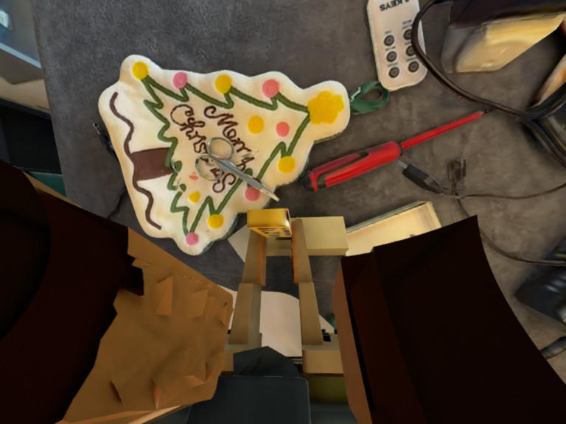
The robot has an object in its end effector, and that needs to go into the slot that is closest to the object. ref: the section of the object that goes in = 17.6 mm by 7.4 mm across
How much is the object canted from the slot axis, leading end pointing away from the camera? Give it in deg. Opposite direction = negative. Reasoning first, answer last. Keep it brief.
If it were straight, the object would be seen about 24° from end-on
It's seen about 9° from end-on
Its rear end leans 24 - 9 = 15° closer to the camera, so its leading end points farther from the camera
So: +15
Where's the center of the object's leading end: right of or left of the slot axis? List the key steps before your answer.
Leading end at (278, 231), slot at (287, 234)
Gap along the axis ≈ 9.6 mm
Pushed straight in, it lands at (280, 237)
Its miss has a component of 7.6 px left
Scale that way ≈ 1.44 px/mm
Offset = 7.6 / 1.44 = 5.3 mm
So: Left
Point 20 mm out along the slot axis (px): (284, 221)
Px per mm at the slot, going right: 1.4
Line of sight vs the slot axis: 22 degrees
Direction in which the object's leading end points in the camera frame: [0.08, 0.24, 0.97]
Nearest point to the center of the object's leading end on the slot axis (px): (286, 228)
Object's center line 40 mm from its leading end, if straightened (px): (267, 196)
